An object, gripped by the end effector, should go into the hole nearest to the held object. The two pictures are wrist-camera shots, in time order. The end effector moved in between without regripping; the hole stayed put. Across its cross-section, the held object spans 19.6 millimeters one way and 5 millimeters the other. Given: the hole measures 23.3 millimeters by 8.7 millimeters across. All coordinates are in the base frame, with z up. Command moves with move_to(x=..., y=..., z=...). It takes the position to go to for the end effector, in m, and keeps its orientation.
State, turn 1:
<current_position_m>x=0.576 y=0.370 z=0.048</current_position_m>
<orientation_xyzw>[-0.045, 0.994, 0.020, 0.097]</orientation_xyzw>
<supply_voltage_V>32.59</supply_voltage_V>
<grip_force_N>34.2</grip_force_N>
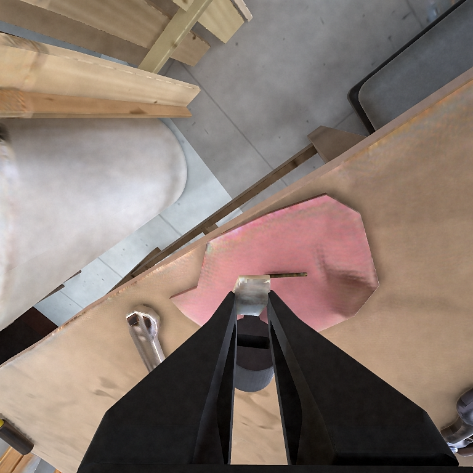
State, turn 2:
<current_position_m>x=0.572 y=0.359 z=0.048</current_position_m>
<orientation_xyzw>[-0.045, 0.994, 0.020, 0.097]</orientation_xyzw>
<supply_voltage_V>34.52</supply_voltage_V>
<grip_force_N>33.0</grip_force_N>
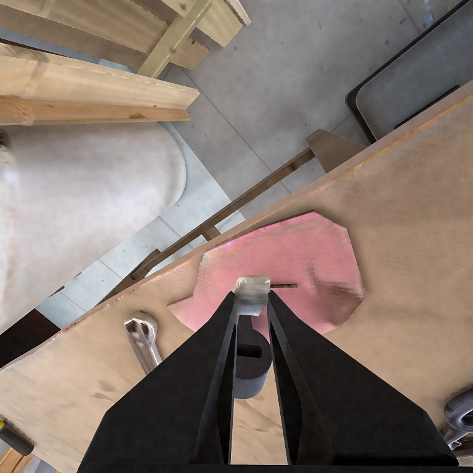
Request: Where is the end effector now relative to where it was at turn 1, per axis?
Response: x=-0.004 y=-0.011 z=0.000
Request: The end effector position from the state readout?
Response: x=0.572 y=0.359 z=0.048
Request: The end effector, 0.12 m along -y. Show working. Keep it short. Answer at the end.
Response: Now at x=0.572 y=0.359 z=0.048
Move by x=0.000 y=-0.120 z=0.000
x: 0.572 + 0.000 = 0.572
y: 0.359 - 0.120 = 0.239
z: 0.048 + 0.000 = 0.048
Answer: move_to(x=0.572, y=0.239, z=0.048)
